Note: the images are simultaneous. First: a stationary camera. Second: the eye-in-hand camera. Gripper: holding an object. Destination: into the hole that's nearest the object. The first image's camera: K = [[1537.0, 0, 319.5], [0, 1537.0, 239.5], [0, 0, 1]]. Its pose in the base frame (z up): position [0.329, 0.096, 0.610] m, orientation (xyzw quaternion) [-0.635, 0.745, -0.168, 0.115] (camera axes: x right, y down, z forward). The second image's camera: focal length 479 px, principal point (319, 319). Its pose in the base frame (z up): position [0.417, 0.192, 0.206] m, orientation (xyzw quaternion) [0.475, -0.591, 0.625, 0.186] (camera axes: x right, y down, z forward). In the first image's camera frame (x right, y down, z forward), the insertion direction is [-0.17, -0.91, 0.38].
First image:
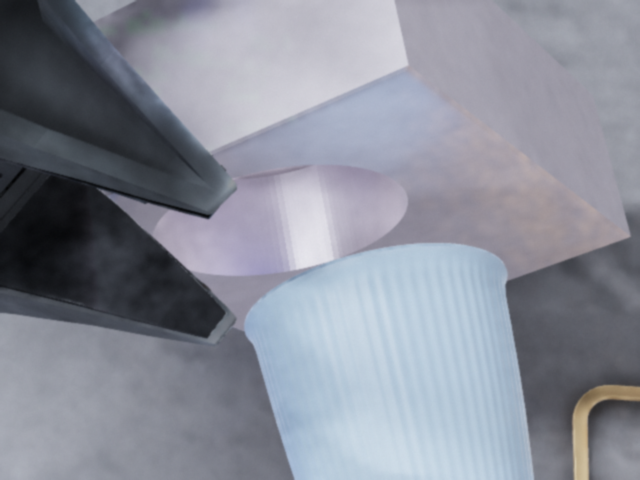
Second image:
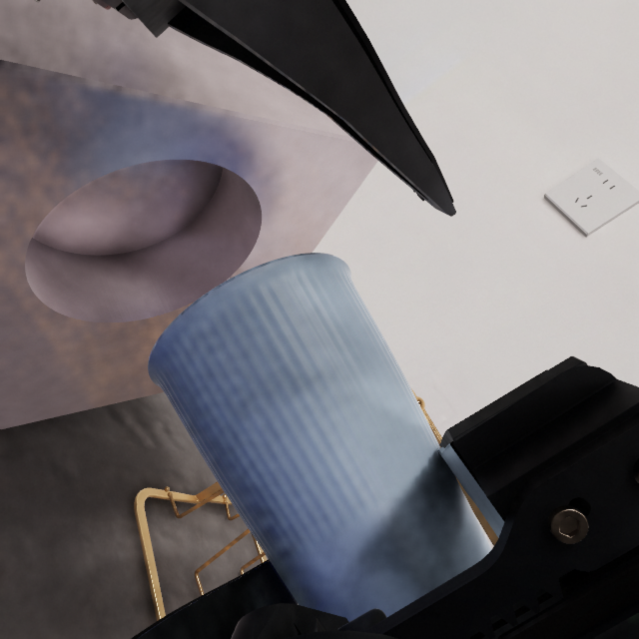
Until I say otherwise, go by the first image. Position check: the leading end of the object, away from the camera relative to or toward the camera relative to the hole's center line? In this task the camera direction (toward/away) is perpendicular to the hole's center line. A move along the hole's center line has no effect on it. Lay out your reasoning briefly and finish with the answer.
The first image: leading end at (375, 301), hole at (280, 224)
The second image: leading end at (255, 326), hole at (157, 253)
Let g be the gap along the axis, d the offset away from the first image's camera, and s the offset to the right in the first image
s ≈ 25.6 mm
In the first image it looks 29.2 mm out along the axis: 0.92 g + 0.4 d - 0.01 s = 29.2
In the second image it looks 21.6 mm across the axis (right is positive): -0.86 d + 0.51 s = 21.6
Solving: g = 36.3 mm, d = -9.9 mm
Answer: toward
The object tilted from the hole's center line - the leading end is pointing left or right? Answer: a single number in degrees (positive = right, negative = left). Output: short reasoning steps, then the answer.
Leading end at (375, 301)
50 mm back along its center line: (410, 451)
If it were straight, that would be at (405, 452)
The difference has a component of 5.3 px right
At about 3.29 px/mm, that's 5.3 / 3.29 = 1.6 mm
Its tail end leans asin(1.6 / 50) = 2° that way, so its leading end points left
Answer: -2
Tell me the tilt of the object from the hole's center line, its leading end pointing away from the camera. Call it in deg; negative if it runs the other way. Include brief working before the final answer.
If it were straight, the object would be seen about 70° from end-on
It's seen about 69° from end-on
Its tail end leans 70 - 69 = 1° toward the camera, so its leading end points away from the camera
Answer: 1
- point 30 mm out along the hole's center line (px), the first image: (295, 307)
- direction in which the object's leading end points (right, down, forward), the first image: [-0.20, -0.89, 0.40]
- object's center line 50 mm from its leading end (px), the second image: (321, 440)
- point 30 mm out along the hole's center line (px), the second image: (187, 317)
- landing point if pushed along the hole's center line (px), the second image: (218, 256)
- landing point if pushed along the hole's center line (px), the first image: (355, 198)
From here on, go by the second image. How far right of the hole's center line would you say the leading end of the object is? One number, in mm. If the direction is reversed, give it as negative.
20.4
